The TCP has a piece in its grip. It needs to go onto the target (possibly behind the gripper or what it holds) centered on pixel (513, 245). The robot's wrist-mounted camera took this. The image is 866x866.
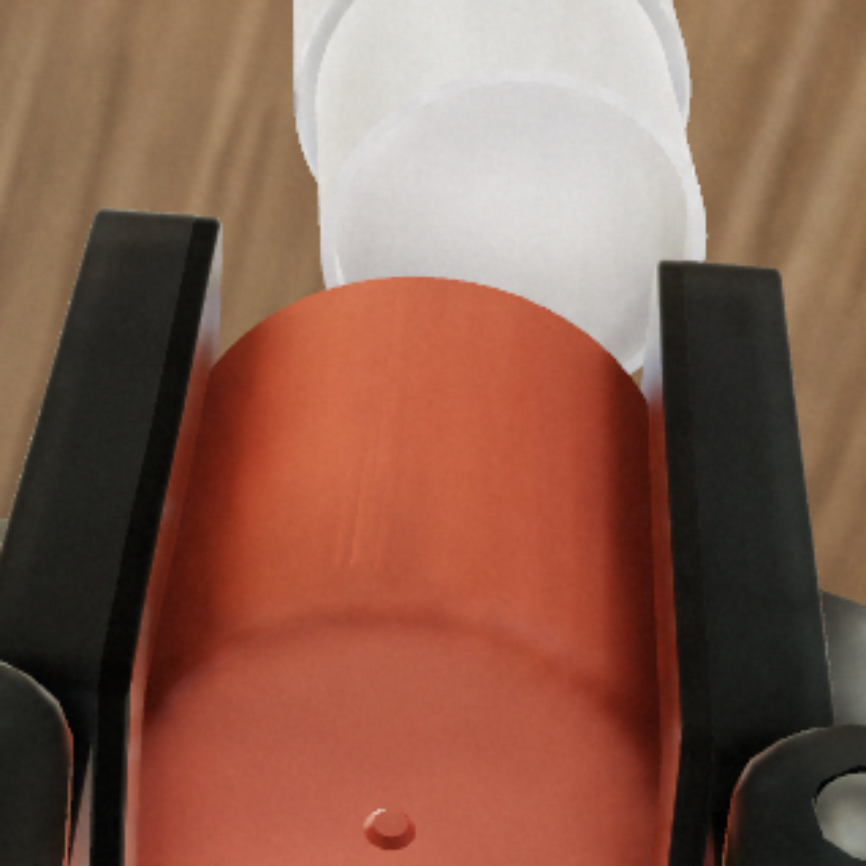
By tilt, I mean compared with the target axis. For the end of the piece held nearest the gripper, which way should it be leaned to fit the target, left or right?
right
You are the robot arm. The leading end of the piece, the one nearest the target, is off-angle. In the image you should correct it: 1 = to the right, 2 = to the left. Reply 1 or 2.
2
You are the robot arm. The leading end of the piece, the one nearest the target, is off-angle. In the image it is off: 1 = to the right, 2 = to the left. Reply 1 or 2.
1
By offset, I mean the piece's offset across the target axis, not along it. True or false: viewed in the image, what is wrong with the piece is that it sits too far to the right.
False
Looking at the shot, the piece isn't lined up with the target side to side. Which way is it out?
Left
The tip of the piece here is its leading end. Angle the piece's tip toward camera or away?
away
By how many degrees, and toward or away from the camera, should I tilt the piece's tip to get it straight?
2.4 degrees, away from the camera.
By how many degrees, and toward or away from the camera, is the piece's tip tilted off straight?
2.4 degrees, toward the camera.
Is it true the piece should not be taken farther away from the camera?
Yes
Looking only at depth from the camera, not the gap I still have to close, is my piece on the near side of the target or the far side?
It's on the far side.
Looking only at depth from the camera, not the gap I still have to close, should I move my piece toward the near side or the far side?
Toward the near side.
